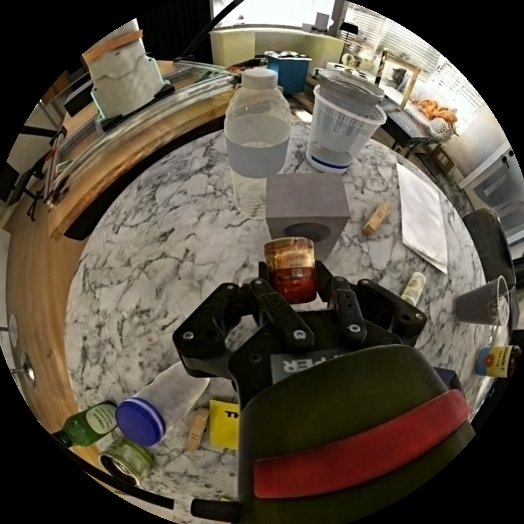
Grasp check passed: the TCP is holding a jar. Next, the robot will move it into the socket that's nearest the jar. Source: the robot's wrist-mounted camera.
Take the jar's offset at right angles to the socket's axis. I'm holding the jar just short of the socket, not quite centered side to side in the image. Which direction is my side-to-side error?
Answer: Leftward.

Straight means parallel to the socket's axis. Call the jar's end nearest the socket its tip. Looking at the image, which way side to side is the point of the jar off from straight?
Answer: Left

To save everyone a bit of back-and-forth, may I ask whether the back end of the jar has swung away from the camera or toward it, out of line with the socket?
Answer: Away
